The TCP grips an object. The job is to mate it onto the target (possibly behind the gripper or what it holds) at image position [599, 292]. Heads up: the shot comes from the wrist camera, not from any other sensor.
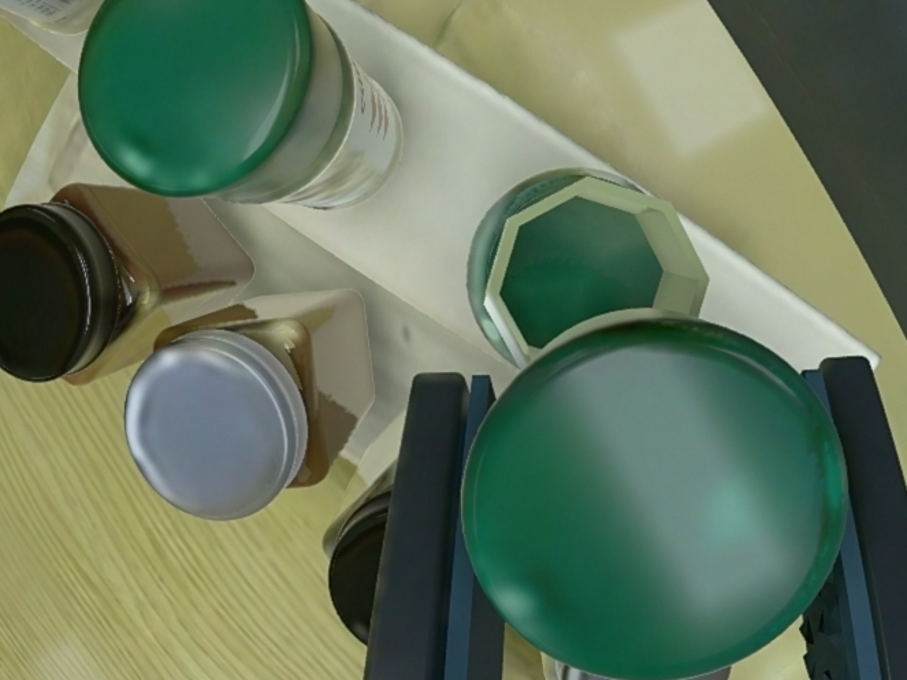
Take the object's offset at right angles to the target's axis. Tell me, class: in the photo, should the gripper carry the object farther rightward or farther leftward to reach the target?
It should carry it farther leftward.
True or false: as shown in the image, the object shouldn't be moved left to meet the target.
False
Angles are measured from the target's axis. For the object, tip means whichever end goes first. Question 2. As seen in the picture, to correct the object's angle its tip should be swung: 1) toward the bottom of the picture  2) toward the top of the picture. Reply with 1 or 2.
2
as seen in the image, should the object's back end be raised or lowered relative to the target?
it should be lowered.
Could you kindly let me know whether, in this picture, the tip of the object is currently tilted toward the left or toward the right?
The tip is tilted toward the right.
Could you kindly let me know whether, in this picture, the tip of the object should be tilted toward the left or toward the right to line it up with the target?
The tip should be tilted toward the left.
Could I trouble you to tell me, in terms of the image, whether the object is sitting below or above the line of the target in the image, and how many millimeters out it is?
Below, 18 mm
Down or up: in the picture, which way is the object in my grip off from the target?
down
